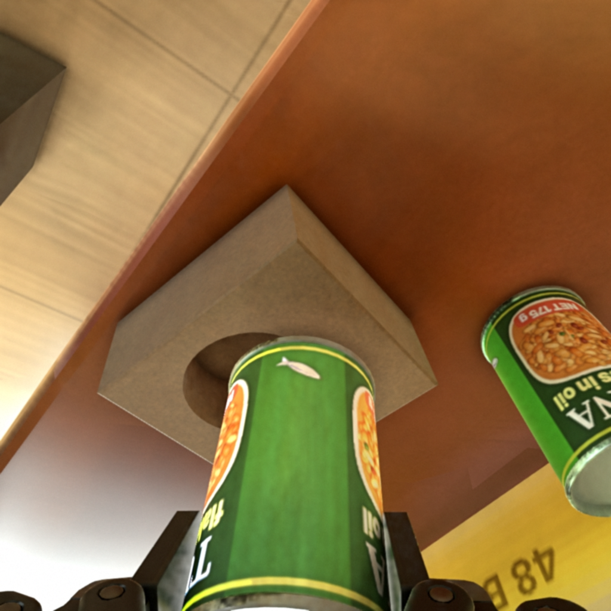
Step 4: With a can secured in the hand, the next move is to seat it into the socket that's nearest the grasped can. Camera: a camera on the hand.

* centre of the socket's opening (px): (253, 386)
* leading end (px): (301, 391)
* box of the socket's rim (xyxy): [182, 332, 321, 433]
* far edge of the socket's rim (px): (259, 432)
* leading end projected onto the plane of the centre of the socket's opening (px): (298, 367)
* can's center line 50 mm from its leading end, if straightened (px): (319, 512)
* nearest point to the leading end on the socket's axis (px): (254, 411)
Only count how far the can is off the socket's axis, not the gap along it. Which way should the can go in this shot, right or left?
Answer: It should go left.
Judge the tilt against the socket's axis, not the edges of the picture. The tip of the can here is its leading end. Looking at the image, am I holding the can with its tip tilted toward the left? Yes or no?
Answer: No
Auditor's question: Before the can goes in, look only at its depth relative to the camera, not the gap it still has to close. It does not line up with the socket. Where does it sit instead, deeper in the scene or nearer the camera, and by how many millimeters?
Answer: Nearer the camera, 8.0 mm
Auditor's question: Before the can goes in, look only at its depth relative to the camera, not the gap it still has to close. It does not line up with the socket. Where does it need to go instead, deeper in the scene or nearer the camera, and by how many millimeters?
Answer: Deeper in the scene, 8.0 mm
